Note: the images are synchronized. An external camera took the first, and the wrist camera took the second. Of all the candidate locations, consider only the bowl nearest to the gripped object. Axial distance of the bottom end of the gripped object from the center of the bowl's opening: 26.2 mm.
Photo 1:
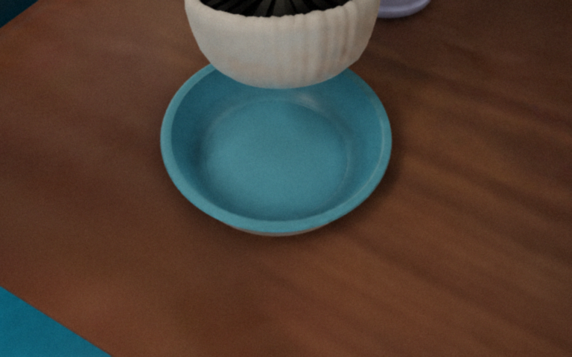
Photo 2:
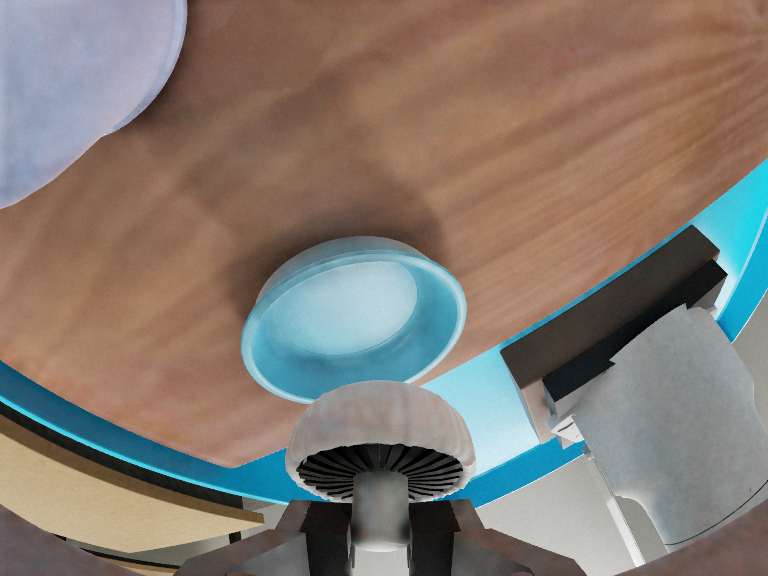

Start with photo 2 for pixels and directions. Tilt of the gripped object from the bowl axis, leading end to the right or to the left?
Right

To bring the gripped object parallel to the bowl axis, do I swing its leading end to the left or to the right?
Left
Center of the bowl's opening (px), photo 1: [276, 125]
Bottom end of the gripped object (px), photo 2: [381, 416]

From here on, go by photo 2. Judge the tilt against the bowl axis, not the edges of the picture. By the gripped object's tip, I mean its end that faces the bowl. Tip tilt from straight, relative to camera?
8° away from the camera.

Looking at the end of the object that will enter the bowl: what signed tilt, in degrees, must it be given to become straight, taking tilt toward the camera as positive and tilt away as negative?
8°
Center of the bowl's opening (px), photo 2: [359, 346]
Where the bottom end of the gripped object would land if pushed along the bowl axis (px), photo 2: [358, 341]
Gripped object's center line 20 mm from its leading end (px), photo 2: [380, 485]
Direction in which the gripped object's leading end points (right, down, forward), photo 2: [0.00, -0.62, 0.78]
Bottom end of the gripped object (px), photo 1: [285, 57]
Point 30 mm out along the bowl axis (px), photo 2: [384, 432]
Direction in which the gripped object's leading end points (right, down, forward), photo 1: [0.05, 0.74, 0.68]
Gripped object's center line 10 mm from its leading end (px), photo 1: [283, 20]
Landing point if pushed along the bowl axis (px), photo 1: [283, 121]

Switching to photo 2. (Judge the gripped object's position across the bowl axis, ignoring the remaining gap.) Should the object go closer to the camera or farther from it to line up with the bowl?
Farther

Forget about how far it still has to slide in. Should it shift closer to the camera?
No
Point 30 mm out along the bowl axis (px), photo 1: [277, 50]
